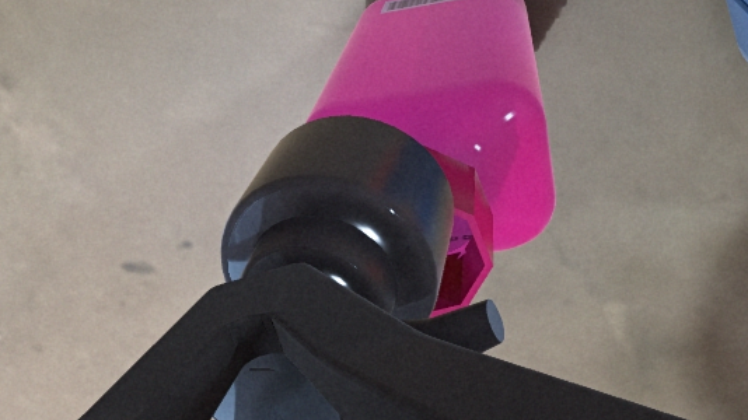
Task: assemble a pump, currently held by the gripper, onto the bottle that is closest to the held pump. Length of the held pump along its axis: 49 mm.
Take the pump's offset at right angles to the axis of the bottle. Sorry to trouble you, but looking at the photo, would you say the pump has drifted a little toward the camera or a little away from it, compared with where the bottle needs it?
toward
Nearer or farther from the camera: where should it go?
farther
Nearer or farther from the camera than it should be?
nearer
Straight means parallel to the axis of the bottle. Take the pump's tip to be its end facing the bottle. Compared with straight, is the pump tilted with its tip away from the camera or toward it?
It's tilted with its tip toward the camera.
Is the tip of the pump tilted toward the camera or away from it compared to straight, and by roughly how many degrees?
Toward the camera, 2.6°
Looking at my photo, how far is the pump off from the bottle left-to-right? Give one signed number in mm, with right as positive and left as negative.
-13 mm
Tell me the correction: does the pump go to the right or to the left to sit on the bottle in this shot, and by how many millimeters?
To the right, 13 millimeters
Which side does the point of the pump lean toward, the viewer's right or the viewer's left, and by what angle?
The viewer's right, 4.2°
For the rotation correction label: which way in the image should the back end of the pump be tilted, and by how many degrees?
Right, 4.2°
